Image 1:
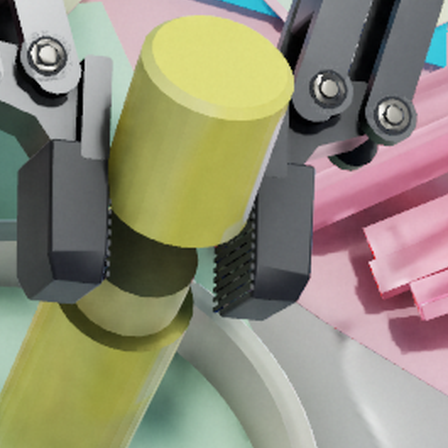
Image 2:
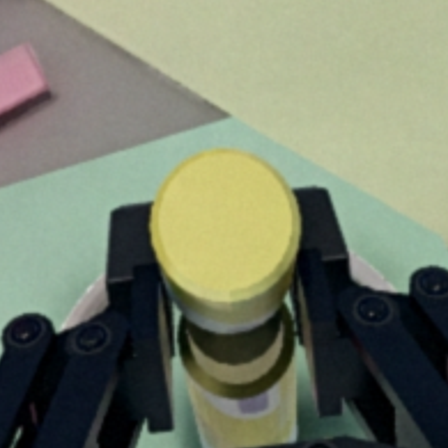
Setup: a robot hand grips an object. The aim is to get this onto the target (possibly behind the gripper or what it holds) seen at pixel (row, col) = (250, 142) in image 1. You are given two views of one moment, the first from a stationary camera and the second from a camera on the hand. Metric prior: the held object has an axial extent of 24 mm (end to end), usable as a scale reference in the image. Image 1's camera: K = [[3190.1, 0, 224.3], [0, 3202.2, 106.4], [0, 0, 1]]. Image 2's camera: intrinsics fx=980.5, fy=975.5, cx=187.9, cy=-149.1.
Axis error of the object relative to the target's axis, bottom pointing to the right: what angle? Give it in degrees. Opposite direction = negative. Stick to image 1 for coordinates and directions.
5
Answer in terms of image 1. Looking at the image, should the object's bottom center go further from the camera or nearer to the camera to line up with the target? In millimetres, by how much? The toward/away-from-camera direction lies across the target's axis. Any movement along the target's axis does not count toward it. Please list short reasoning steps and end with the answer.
Image 1: bottom at (175, 194), target at (142, 250)
Image 2: bottom at (227, 261), target at (233, 313)
Let g be the gap along the axis, d the offset away from image 1's camera, and s the offset to the right in image 1
s ≈ 0.9 mm
In image 1 it looks 8.7 mm out along the axis: 0.65 g + 0.76 d = 8.7
In image 2 it looks 7.4 mm out along the axis: 0.34 g - 0.85 d + 0.4 s = 7.4
Solving: g = 15.7 mm, d = -2.0 mm
Final answer: 2.0 mm further
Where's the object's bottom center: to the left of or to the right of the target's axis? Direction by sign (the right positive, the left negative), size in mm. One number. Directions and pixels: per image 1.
0.9
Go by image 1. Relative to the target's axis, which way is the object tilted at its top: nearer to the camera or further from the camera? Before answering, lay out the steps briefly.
Bottom at (175, 194)
20 mm back along its center line: (212, 83)
If it were straight, that would be at (218, 102)
The difference has a component of 15.8 px further from the camera
At about 5.51 px/mm, that's 15.8 / 5.51 = 2.9 mm
Its top leans asin(2.9 / 20) = 8° that way, so its bottom points nearer to the camera
Final answer: Further
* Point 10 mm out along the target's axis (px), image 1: (162, 207)
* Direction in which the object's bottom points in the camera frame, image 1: [-0.25, 0.75, 0.62]
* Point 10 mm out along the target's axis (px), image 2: (230, 289)
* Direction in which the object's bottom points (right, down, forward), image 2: [0.05, 0.58, 0.81]
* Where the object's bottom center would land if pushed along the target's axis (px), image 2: (232, 299)
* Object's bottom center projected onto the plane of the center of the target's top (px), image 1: (143, 263)
